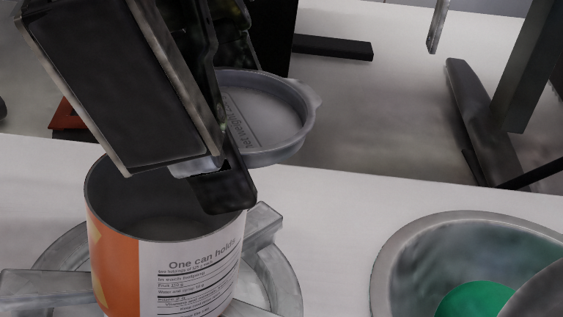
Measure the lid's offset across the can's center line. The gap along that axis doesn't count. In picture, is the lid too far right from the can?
Yes
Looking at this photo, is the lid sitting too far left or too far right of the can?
It's sitting too far right.
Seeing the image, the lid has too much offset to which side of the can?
The right
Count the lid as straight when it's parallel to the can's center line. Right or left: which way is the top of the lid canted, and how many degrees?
Left, 2 degrees
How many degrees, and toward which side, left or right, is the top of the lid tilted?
2 degrees, left
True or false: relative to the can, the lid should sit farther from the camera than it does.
False
